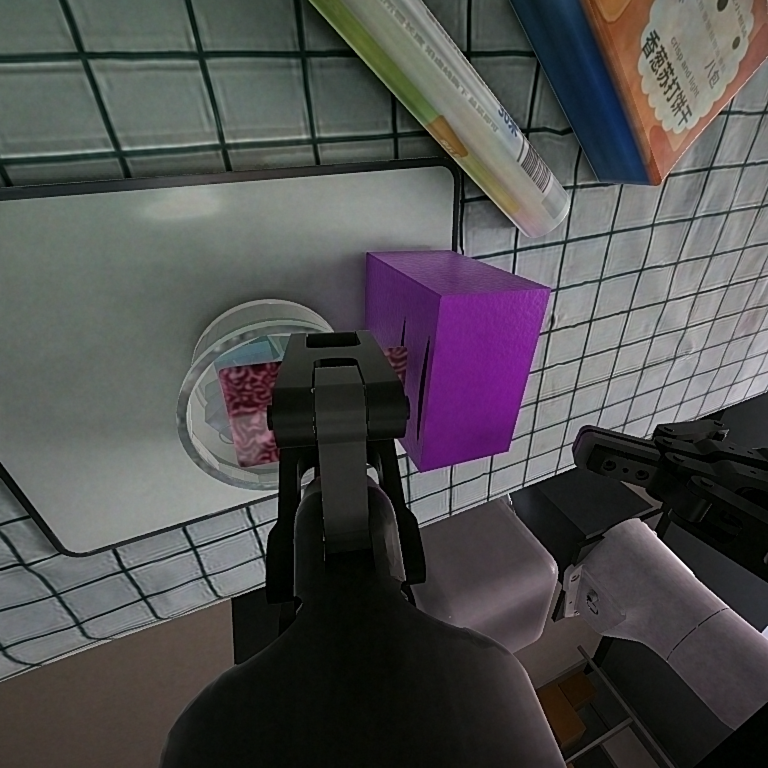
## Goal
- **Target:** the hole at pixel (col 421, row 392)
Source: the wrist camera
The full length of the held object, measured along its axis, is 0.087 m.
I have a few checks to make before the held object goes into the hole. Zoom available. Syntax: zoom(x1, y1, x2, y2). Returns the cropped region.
zoom(150, 180, 490, 520)
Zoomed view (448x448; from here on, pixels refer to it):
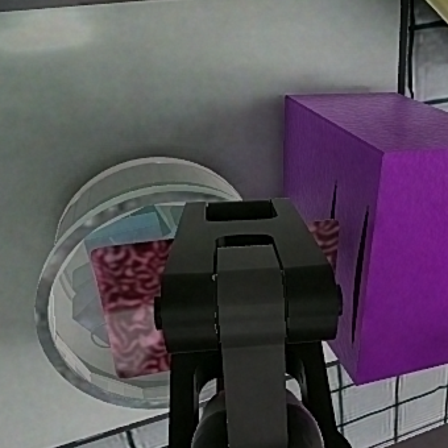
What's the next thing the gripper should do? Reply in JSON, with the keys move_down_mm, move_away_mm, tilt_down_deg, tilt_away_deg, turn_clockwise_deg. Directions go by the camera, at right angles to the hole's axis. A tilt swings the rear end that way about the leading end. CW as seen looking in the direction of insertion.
{"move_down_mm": 0.7, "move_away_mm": -9.9, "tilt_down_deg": 1, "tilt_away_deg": -4, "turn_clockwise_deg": 0}
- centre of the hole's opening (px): (357, 280)
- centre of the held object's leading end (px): (335, 282)
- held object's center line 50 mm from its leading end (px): (209, 301)
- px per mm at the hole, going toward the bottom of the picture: 2.6
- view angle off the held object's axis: 71°
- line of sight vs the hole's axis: 65°
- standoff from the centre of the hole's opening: 5.0 mm
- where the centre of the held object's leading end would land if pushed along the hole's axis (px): (346, 280)
